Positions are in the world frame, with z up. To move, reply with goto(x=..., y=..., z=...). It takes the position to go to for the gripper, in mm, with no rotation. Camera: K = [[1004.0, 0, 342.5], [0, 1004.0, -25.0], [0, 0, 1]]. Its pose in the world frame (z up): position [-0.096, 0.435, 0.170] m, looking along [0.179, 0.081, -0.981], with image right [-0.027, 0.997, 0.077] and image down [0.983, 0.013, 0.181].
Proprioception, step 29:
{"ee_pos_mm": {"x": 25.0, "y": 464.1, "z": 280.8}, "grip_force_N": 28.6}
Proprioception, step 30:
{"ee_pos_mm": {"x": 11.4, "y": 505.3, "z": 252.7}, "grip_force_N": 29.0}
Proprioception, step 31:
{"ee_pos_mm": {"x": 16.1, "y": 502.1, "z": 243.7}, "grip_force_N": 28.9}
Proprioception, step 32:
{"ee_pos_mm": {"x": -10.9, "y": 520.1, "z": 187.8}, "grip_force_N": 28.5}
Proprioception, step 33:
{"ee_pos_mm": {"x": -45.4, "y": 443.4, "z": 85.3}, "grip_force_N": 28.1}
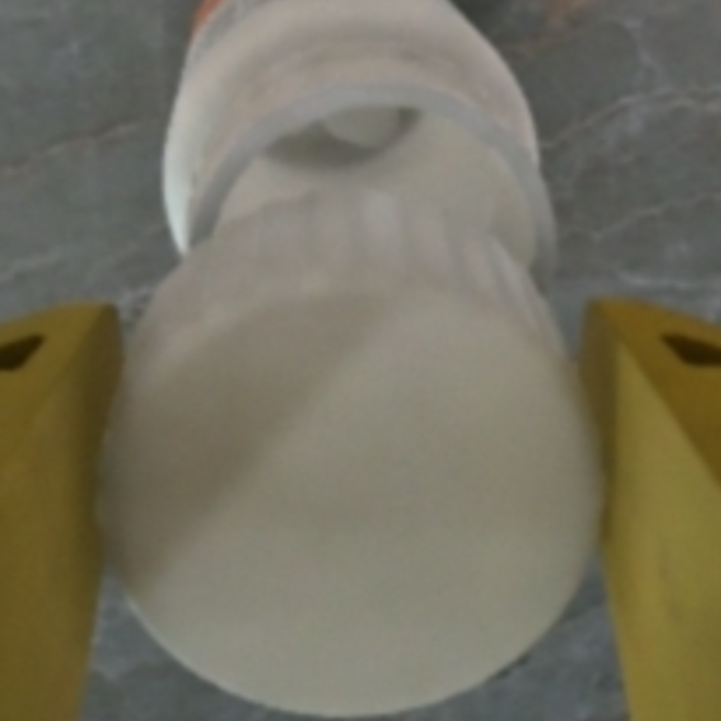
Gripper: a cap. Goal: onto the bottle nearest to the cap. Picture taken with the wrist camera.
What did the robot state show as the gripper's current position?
{"x": -45.4, "y": 443.4, "z": 85.3}

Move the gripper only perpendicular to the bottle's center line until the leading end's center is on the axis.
goto(x=-57.5, y=446.1, z=85.3)

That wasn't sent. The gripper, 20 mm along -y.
goto(x=-45.4, y=423.4, z=85.3)

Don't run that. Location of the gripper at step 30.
{"x": 11.4, "y": 505.3, "z": 252.7}
